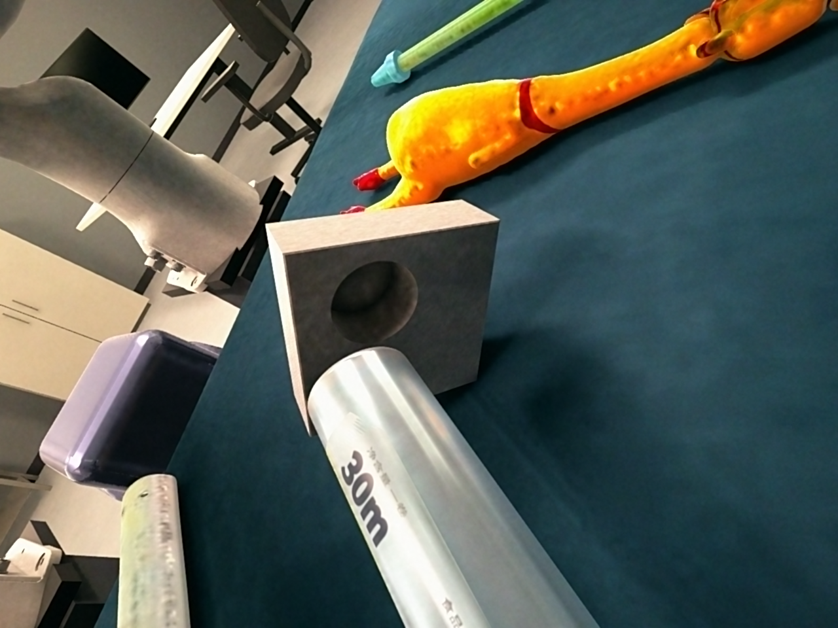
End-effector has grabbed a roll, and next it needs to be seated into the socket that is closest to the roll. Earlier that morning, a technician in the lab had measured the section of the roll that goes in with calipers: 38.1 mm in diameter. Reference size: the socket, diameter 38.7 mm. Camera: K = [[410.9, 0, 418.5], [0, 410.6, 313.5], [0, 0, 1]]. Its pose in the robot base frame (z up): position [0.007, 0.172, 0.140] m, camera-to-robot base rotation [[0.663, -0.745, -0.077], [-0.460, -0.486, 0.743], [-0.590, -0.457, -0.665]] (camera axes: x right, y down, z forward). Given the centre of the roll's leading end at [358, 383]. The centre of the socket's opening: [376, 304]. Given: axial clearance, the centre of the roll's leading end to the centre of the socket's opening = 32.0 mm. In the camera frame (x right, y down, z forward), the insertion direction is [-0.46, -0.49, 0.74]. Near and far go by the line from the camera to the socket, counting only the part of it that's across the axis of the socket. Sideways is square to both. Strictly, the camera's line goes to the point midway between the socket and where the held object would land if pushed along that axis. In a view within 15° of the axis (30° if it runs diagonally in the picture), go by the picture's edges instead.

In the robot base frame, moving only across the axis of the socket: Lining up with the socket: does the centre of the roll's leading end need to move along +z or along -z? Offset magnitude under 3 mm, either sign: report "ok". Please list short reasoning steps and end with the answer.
Move right ≈ 22.6 mm, along [0.95, 0.00, -0.32]
Move farther from the camera ≈ -0.2 mm, along [-0.32, 0.00, -0.95]
z: 22.6 × -0.32 + -0.2 × -0.95 = -7.0 mm
=> -z

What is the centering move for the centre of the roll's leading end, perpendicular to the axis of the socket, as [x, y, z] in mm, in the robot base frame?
[21.5, 0.0, -7.0]

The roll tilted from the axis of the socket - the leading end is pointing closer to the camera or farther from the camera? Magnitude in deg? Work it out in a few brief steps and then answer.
If it were straight, the roll would be seen about 45° from end-on
It's seen about 57° from end-on
Its rear end leans 57 - 45 = 12° farther from the camera, so its leading end points closer to the camera
=> Closer, 12°

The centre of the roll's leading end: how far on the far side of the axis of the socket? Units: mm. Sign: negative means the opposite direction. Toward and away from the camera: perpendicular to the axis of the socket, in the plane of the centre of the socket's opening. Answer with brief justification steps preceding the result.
Leading end at [358, 383], socket at [376, 304]
Gap along the axis ≈ 32.0 mm
Pushed straight in, it lands at [330, 335]
Its miss has a component of 0.4 px farther from the camera
Scale that way ≈ 1.95 px/mm
Offset = 0.4 / 1.95 = 0.2 mm
=> +0.2

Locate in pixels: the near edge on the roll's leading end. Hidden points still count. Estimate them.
[336, 359]

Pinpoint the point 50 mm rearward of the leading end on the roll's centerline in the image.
[434, 514]

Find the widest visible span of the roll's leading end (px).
109 px

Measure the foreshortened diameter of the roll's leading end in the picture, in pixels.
58 px

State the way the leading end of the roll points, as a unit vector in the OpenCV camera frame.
[-0.51, -0.63, 0.59]
